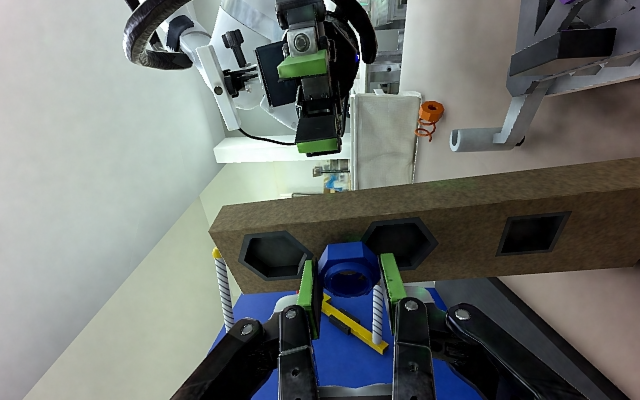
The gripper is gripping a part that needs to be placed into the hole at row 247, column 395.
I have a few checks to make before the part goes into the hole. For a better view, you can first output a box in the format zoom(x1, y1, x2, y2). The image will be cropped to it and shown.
zoom(210, 80, 510, 380)
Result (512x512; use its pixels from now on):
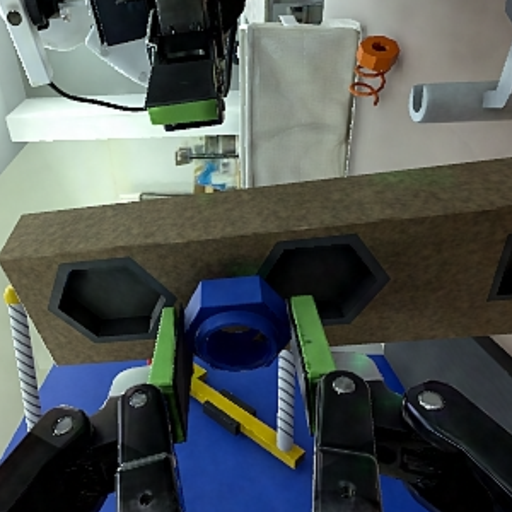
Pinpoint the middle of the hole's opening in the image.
(316, 285)
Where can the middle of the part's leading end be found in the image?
(235, 311)
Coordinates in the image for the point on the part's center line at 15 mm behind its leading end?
(237, 346)
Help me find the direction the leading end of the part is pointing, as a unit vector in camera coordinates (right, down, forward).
[0.04, -0.57, 0.82]
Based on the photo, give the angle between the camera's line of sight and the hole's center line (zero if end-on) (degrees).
47 deg
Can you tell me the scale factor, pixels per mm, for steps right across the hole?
2.8
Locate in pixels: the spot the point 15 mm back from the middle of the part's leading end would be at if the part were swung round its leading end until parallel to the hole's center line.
(237, 346)
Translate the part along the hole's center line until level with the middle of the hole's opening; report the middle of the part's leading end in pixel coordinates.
(233, 289)
